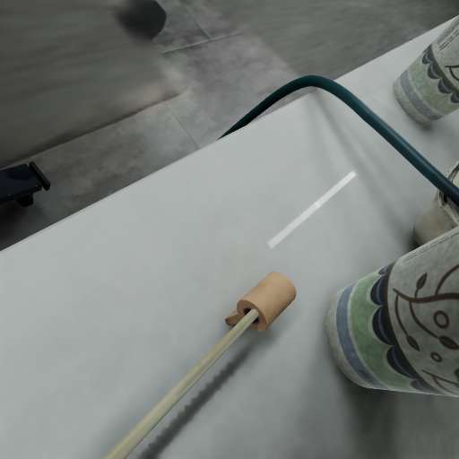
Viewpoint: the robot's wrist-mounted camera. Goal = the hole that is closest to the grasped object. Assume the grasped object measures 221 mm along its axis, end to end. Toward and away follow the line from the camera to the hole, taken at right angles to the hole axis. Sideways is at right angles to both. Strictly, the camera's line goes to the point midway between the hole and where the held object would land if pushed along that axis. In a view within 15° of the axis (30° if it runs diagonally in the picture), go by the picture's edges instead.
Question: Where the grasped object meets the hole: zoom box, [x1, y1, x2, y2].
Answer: [200, 280, 300, 380]
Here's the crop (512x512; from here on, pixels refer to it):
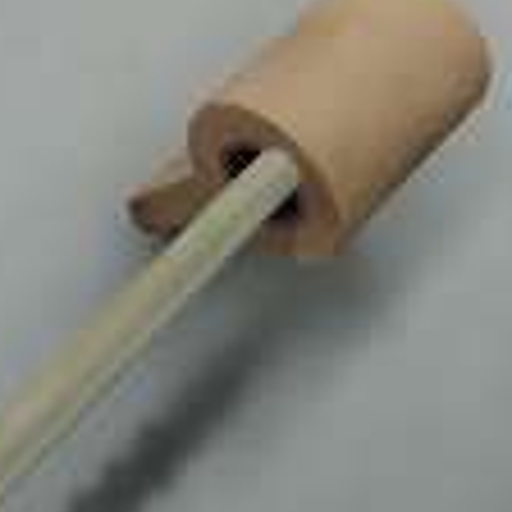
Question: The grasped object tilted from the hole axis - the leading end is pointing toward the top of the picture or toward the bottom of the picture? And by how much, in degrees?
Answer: 1 degree up
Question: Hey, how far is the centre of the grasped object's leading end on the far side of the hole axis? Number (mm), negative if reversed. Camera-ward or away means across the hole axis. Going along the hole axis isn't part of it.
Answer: -7
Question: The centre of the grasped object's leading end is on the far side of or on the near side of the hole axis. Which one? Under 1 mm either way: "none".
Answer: near side
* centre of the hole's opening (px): [261, 184]
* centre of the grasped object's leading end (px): [285, 163]
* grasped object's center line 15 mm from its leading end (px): [171, 281]
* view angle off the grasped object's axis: 61 degrees
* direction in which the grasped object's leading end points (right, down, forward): [0.65, -0.51, 0.57]
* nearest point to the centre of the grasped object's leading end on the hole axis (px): [252, 193]
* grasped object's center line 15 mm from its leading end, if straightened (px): [172, 273]
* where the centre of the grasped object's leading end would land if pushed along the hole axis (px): [294, 154]
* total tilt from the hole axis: 4 degrees
